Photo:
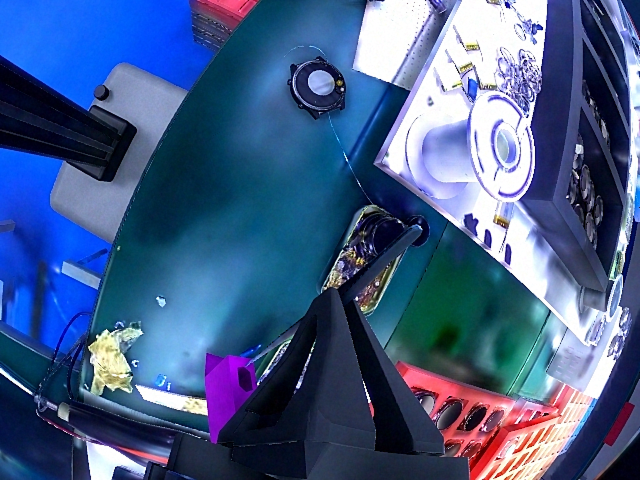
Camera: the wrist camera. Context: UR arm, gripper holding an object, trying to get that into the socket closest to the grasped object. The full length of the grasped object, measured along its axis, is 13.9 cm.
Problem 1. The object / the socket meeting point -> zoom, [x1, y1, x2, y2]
[210, 320, 310, 420]
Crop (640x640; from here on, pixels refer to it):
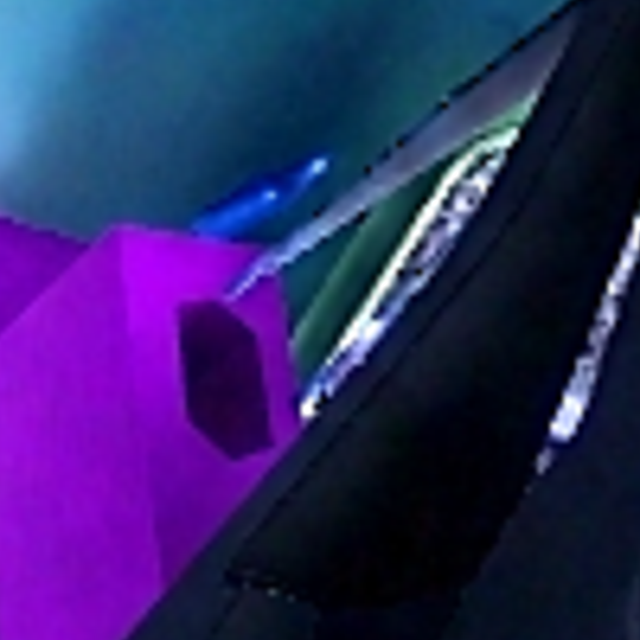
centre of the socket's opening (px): (223, 378)
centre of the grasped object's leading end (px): (259, 350)
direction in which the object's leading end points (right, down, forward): [-0.60, 0.66, 0.45]
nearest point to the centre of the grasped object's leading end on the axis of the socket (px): (248, 359)
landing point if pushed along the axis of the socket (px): (234, 369)
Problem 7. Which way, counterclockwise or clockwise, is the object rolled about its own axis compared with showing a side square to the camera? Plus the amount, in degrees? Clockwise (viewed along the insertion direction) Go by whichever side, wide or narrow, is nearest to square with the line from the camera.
clockwise, 10 degrees
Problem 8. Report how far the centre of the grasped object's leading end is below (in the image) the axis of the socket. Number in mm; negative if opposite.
0
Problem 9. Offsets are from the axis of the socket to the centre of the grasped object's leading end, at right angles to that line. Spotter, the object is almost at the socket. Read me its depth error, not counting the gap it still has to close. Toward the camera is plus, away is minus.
-2 mm
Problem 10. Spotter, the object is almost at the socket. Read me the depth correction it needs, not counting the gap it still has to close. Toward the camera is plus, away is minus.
+2 mm
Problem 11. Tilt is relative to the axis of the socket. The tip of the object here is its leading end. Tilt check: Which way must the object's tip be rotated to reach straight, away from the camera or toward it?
The tip must be rotated 2° toward the camera.
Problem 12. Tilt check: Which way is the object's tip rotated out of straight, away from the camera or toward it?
The tip is rotated 2° away from the camera.
